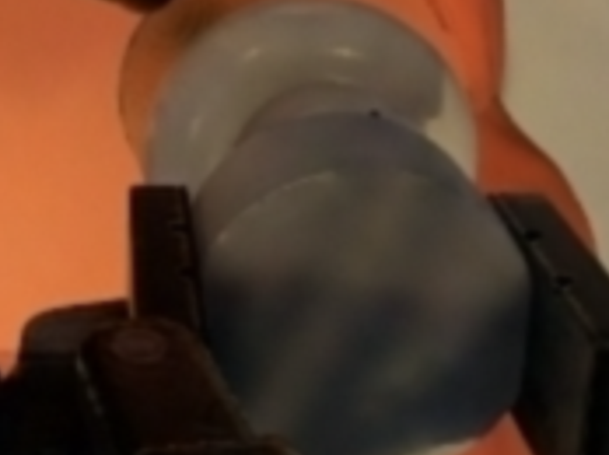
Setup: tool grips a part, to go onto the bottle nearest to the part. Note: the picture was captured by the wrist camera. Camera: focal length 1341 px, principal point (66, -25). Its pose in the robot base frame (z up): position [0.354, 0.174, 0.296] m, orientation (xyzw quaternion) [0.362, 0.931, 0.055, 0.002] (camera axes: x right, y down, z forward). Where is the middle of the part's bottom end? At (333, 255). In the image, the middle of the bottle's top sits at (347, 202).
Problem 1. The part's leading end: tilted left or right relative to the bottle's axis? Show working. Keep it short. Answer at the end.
Leading end at (333, 255)
10 mm back along its center line: (347, 295)
If it were straight, that would be at (353, 282)
The difference has a component of 5.7 px left
At about 8.44 px/mm, that's 5.7 / 8.44 = 0.7 mm
Its rear end leans asin(0.7 / 10) = 4° that way, so its leading end points right
Final answer: Right

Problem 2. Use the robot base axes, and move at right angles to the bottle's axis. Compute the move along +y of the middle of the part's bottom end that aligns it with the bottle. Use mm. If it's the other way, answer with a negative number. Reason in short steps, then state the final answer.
Move right ≈ 10.2 mm, along [-0.74, 0.67, 0.00]
Move down in the image ≈ 2.8 mm, along [0.67, 0.74, 0.00]
y: 10.2 × 0.67 + 2.8 × 0.74 = 8.9 mm
Final answer: 8.9

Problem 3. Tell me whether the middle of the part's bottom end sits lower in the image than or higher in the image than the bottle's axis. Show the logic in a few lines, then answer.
Leading end at (333, 255), bottle at (347, 202)
Gap along the axis ≈ 33.9 mm
Pushed straight on, it lands at (281, 185)
Its miss has a component of 18.0 px up in the image
Scale that way ≈ 6.51 px/mm
Offset = 18.0 / 6.51 = 2.8 mm
Final answer: Higher

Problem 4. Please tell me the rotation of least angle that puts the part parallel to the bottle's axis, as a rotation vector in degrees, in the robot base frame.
[4, -9, 0]

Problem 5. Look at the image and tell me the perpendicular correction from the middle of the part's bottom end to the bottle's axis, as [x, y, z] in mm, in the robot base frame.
[-5.6, 8.9, 0.0]

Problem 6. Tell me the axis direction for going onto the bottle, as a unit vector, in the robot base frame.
[0.00, 0.00, -1.00]

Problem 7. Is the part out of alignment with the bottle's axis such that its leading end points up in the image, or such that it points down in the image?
Up

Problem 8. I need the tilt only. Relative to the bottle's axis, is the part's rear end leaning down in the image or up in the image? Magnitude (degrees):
Down, 9°
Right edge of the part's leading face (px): (488, 259)
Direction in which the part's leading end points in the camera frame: [0.03, -0.26, 0.97]
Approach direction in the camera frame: [-0.04, -0.10, 0.99]
